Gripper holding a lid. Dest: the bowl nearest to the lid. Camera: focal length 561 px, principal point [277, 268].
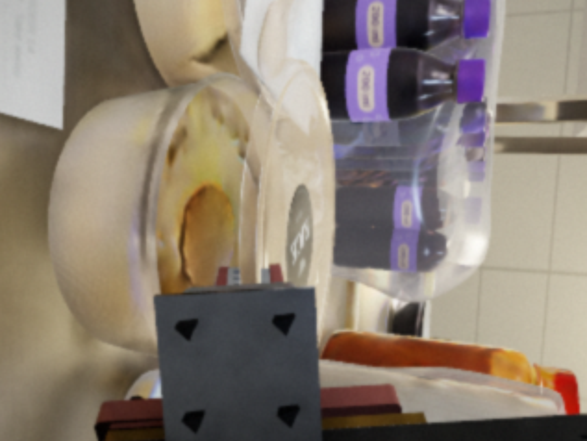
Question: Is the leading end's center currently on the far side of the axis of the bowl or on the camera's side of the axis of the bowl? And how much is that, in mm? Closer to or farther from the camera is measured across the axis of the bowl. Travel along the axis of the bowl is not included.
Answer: Camera's side, 8.0 mm
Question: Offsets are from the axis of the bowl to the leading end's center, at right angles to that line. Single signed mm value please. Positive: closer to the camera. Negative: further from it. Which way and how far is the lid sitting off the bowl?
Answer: 8.0
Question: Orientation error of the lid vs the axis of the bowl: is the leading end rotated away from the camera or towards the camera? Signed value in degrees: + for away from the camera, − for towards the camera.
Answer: -5
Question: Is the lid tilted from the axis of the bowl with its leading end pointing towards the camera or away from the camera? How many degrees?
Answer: Towards, 5°
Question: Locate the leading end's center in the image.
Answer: [293, 231]
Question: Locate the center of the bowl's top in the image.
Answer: [236, 228]
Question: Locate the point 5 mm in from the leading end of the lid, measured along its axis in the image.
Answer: [304, 232]
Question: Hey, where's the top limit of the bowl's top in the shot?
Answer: [242, 78]
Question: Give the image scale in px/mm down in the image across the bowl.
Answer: 2.0
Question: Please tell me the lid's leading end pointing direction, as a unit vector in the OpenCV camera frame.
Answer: [-0.96, -0.06, 0.26]
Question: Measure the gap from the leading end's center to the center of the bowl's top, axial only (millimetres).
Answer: 32.4 mm
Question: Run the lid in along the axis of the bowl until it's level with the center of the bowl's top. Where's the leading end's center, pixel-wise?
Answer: [229, 228]
